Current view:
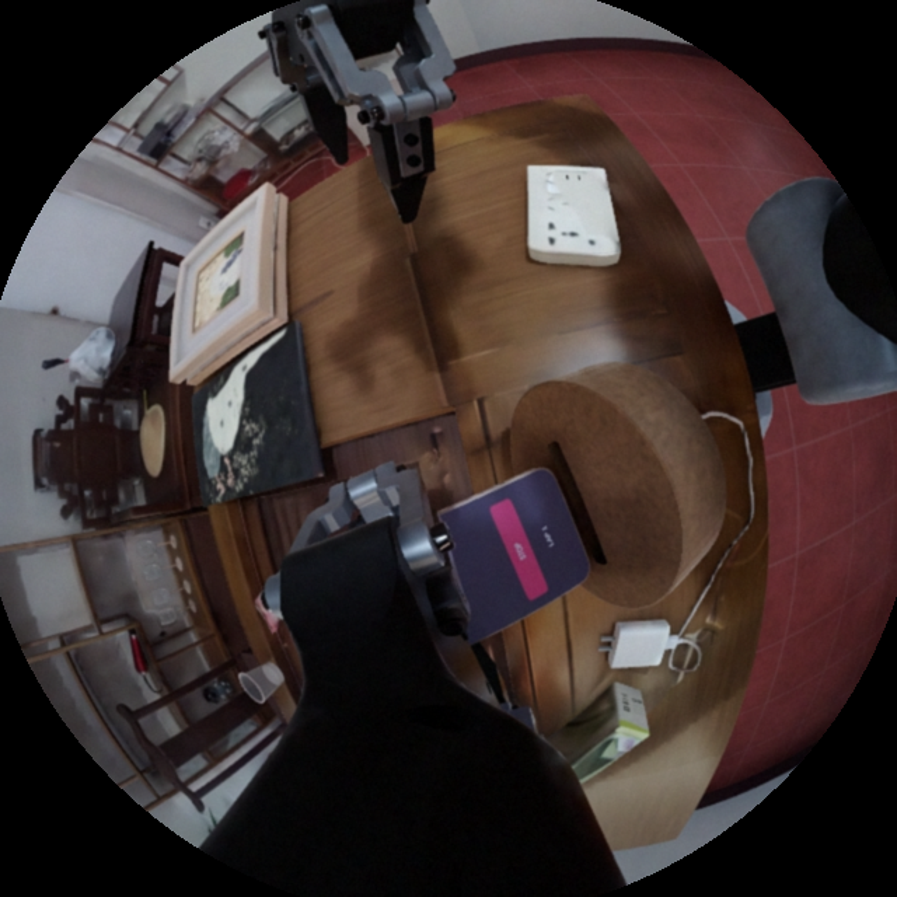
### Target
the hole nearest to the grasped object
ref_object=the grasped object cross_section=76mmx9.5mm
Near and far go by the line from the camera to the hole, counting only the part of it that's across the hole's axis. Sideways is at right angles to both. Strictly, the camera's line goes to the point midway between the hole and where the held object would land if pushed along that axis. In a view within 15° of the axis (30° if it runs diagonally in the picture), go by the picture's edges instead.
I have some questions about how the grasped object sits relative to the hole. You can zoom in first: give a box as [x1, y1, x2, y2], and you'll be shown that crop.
[400, 370, 680, 650]
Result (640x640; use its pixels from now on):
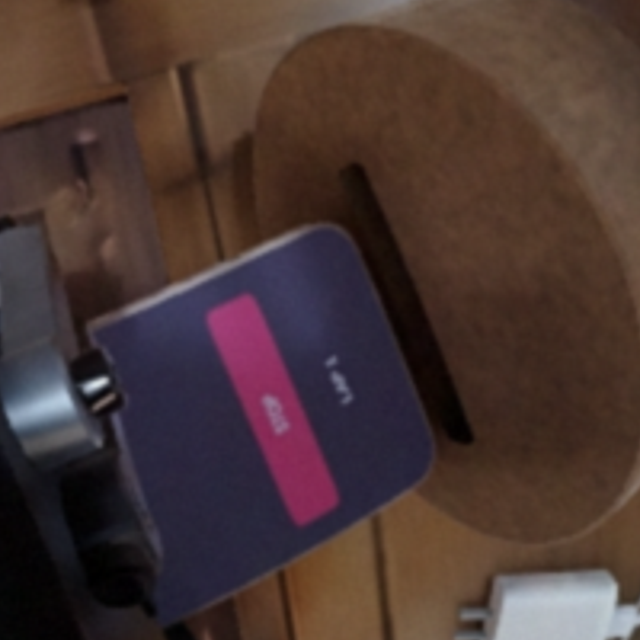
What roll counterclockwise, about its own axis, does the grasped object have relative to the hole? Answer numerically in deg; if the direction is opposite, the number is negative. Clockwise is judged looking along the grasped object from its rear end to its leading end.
0
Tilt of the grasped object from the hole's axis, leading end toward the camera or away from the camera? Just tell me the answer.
toward
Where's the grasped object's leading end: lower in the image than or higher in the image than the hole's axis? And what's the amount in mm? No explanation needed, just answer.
lower, 4.9 mm
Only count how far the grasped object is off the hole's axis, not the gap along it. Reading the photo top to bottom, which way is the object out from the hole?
Toward the bottom
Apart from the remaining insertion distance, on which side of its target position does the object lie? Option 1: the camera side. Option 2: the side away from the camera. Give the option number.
2
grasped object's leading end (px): (393, 341)
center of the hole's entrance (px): (410, 309)
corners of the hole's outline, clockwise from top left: (335, 170), (359, 159), (476, 445), (448, 441)
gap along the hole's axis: 3.1 mm
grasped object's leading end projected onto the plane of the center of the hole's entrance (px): (402, 336)
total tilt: 3°
